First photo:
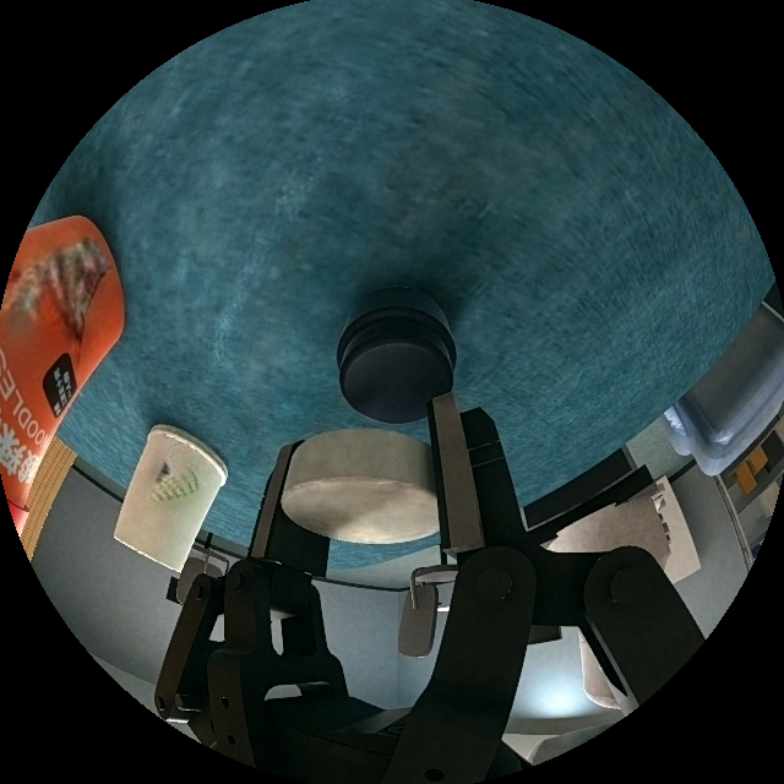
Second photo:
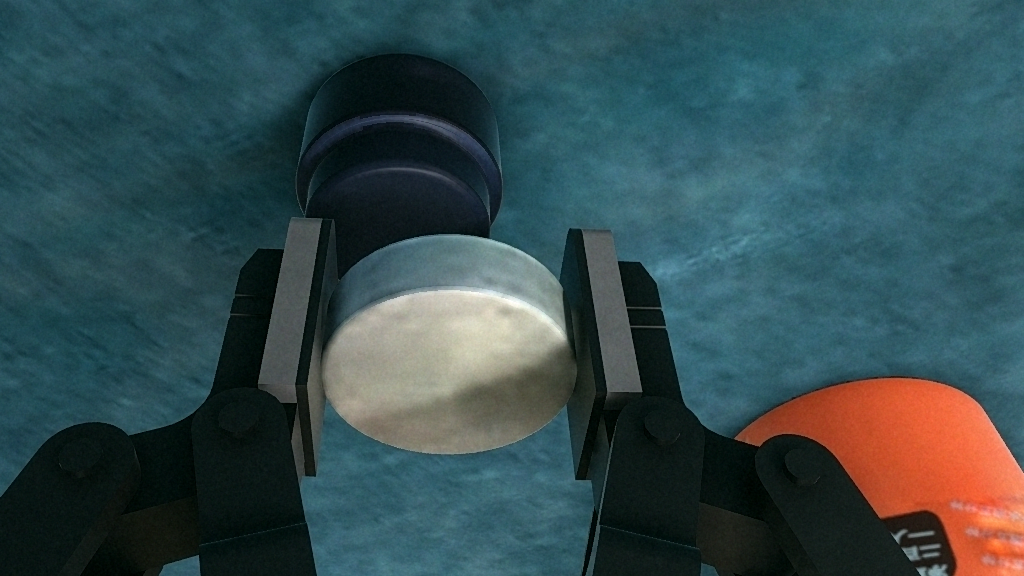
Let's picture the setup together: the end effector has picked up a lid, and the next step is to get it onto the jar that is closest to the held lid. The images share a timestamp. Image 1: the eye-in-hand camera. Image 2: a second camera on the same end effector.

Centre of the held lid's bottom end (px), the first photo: (369, 476)
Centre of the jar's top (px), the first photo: (396, 388)
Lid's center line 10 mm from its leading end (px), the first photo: (367, 512)
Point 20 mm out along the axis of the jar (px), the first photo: (395, 442)
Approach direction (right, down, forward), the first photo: [0.02, -0.67, 0.74]
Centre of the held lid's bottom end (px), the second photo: (449, 322)
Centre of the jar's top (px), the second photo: (397, 238)
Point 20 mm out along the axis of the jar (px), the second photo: (393, 317)
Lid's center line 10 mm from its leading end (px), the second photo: (449, 369)
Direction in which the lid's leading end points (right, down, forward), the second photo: [-0.04, -0.71, 0.71]
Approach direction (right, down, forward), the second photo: [-0.04, -0.71, 0.70]
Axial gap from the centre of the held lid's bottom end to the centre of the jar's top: 25 mm
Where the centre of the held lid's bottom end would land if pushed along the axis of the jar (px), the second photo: (449, 222)
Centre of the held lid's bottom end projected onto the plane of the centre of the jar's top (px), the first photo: (374, 407)
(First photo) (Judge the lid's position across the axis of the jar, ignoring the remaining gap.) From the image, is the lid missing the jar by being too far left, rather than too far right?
Yes
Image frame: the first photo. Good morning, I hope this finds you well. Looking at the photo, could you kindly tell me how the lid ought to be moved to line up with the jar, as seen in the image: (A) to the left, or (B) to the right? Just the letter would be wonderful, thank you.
B
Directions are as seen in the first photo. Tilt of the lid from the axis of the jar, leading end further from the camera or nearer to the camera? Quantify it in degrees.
Nearer, 1°
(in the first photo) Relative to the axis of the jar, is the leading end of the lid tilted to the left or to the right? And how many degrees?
Left, 1°
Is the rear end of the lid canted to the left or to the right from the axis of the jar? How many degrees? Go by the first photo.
Right, 1°
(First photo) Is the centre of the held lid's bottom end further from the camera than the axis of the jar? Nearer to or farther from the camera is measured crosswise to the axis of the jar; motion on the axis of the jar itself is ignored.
Yes
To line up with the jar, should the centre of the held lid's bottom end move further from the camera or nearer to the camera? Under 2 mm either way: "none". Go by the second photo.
Further
